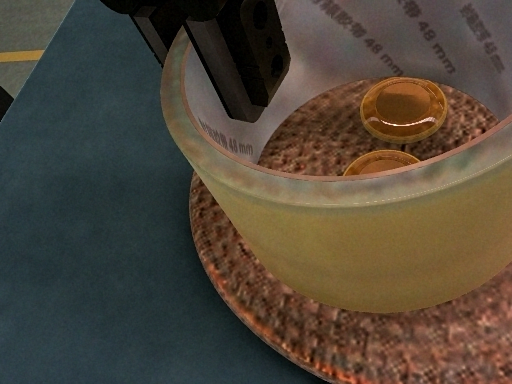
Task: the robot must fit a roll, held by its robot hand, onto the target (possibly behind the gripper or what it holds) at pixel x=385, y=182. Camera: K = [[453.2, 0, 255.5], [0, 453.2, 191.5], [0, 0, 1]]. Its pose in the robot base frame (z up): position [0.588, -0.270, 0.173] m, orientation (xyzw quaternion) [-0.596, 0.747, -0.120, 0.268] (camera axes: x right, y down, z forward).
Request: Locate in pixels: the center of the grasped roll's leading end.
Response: (374, 168)
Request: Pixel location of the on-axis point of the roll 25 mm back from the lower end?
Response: (365, 113)
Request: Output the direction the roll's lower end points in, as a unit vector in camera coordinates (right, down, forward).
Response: [0.30, 0.54, 0.79]
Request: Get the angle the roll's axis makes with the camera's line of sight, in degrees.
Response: 35.7
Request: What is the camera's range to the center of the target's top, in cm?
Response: 15.4 cm
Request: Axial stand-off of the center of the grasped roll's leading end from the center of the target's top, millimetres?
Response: 12 mm
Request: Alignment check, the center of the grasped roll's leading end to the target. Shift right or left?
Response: right
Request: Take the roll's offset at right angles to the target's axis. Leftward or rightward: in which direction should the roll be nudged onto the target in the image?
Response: Rightward
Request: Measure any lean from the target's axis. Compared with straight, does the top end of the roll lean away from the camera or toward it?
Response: away
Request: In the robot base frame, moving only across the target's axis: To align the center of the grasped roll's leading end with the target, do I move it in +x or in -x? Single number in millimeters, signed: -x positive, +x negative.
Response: -2
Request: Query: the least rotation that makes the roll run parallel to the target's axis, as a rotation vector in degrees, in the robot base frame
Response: [2, -3, 0]
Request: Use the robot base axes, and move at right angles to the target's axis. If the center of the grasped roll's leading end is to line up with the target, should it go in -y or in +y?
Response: -y
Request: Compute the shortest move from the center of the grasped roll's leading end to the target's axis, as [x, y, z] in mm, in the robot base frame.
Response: [1.6, -3.5, 0.0]
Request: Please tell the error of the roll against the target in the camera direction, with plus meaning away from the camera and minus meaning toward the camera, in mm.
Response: -2 mm
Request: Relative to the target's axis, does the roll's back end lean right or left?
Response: left
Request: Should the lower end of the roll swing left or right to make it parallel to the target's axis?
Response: left
